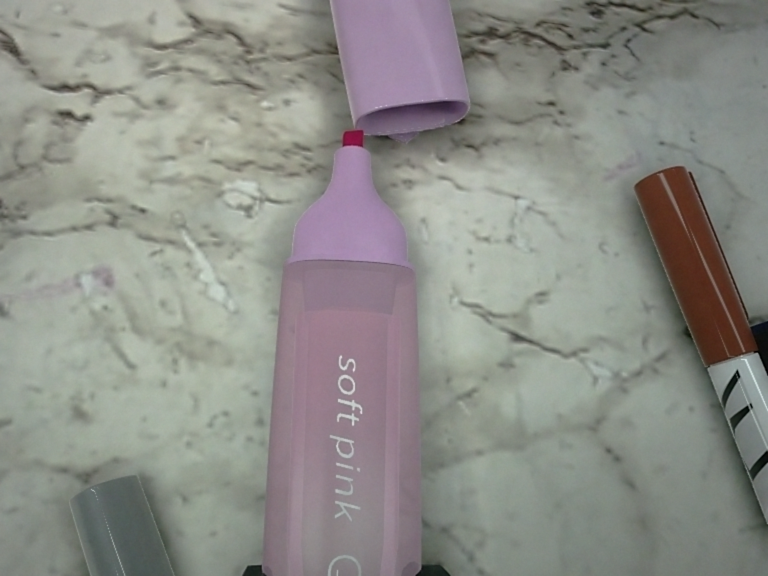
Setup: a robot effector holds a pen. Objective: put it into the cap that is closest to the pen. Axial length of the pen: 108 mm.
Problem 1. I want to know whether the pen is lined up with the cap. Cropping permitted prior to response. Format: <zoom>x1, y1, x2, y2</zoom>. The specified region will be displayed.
<zoom>130, 0, 520, 390</zoom>
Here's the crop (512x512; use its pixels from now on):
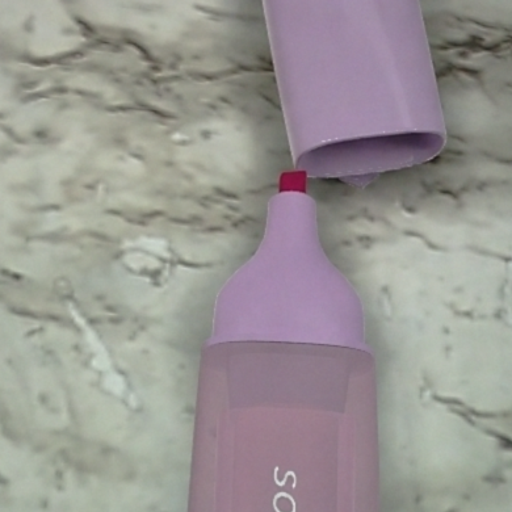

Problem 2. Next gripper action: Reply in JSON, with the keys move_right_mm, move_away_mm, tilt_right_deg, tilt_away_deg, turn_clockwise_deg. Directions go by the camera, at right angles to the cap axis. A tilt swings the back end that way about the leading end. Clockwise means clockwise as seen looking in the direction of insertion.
{"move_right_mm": 12.2, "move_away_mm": 1.5, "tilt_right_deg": 10, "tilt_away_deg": 10, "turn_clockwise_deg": 0}
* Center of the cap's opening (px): x=371, y=155
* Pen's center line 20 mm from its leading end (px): x=290, y=288

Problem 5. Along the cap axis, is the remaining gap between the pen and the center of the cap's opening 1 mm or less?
Yes
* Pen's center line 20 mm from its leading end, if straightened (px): x=316, y=294
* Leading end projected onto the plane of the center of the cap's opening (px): x=292, y=167
